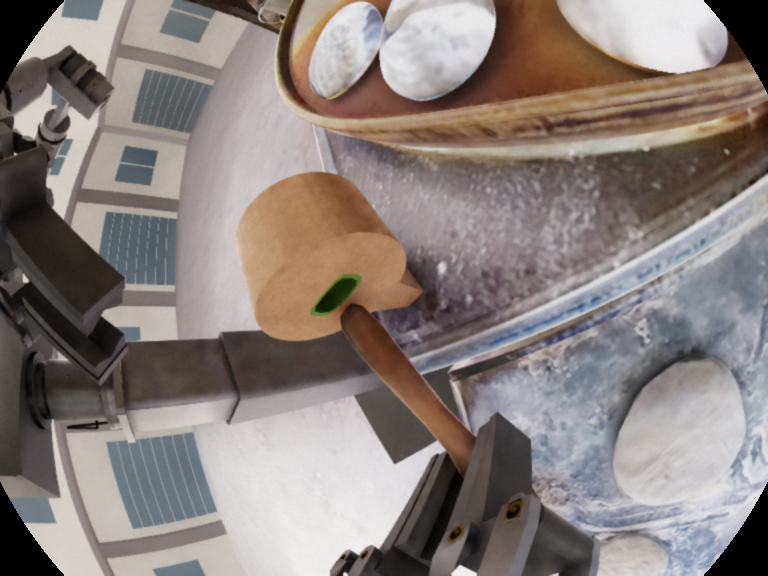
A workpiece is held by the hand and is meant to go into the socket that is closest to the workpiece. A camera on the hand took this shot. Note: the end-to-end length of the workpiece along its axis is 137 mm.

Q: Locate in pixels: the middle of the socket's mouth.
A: (335, 296)
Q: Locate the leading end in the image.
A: (345, 309)
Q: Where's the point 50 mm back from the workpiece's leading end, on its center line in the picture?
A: (408, 385)
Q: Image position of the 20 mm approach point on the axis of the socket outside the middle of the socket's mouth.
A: (353, 331)
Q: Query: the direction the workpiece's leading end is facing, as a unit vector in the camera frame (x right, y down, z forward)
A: [-0.63, -0.68, 0.38]
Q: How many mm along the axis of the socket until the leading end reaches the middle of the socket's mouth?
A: 1.1 mm
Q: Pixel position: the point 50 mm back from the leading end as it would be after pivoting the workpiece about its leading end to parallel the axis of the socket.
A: (392, 395)
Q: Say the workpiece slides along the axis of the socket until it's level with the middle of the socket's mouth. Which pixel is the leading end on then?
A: (344, 307)
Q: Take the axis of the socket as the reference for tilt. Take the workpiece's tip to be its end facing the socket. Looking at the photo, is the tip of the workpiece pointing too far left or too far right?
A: It's pointing too far left.
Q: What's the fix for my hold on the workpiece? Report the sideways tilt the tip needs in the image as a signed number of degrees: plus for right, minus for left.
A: 10°
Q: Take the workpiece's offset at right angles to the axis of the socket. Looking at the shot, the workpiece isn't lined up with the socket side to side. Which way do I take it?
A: Left
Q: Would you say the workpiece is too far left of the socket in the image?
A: No
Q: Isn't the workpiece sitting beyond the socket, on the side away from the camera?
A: Yes
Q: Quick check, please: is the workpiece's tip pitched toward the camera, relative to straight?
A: Yes
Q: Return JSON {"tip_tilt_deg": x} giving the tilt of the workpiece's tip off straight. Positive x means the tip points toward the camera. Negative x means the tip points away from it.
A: {"tip_tilt_deg": 3}
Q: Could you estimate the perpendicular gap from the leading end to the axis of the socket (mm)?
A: 14.8 mm
